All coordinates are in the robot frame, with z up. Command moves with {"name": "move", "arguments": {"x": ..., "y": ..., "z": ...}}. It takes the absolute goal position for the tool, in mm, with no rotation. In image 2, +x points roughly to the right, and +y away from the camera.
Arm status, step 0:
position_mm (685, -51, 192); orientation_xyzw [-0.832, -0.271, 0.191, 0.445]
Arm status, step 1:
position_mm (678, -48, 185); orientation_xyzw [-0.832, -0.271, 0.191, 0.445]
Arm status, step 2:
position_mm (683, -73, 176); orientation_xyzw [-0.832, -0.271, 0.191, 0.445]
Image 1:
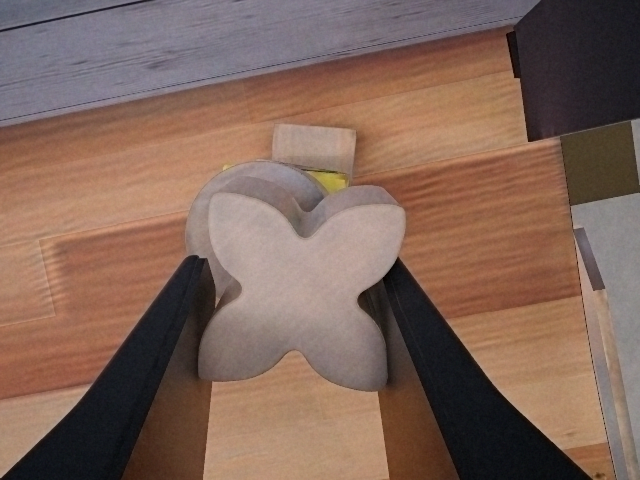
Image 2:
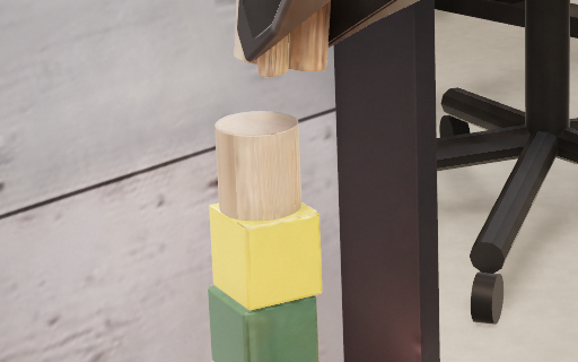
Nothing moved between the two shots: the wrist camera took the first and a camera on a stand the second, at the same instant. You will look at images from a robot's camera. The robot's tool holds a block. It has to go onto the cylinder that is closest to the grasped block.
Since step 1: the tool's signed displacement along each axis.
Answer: (5, -25, -9)
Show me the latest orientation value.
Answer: [-0.832, -0.271, 0.191, 0.445]
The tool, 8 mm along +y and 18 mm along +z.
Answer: {"name": "move", "arguments": {"x": 683, "y": -65, "z": 194}}
